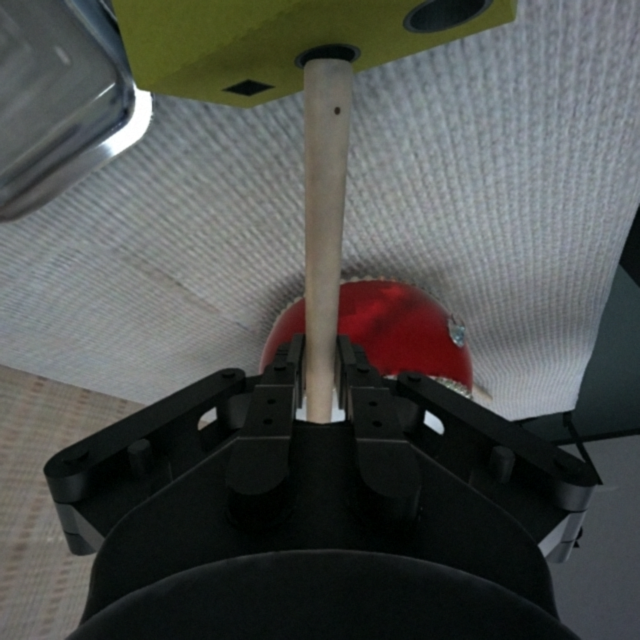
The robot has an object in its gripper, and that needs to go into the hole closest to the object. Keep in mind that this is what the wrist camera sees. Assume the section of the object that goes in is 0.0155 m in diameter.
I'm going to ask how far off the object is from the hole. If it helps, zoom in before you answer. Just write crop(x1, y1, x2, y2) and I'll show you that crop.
crop(170, 10, 440, 280)
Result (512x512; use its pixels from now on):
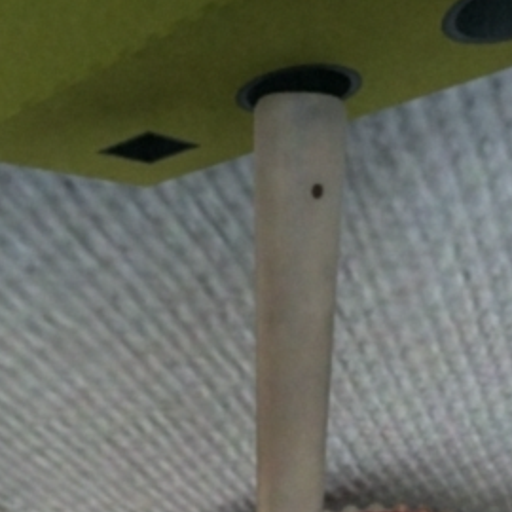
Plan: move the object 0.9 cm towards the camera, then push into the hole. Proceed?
Not yet. That move goes the wrong way. Swing the object's rear end 7 degrees right and 9 degrees towards the camera, pivoting on its leading end. Move the object 0.9 cm away from the camera. Then slide it straight in.
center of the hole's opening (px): (298, 92)
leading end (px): (301, 96)
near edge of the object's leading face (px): (299, 88)
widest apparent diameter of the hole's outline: 106 px
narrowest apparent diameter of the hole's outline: 40 px
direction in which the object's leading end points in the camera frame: [0.02, -0.83, -0.55]
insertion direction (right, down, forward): [-0.10, -0.91, -0.40]
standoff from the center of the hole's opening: 0.3 cm
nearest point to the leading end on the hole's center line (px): (300, 115)
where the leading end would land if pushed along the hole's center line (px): (299, 70)
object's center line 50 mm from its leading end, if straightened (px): (323, 410)
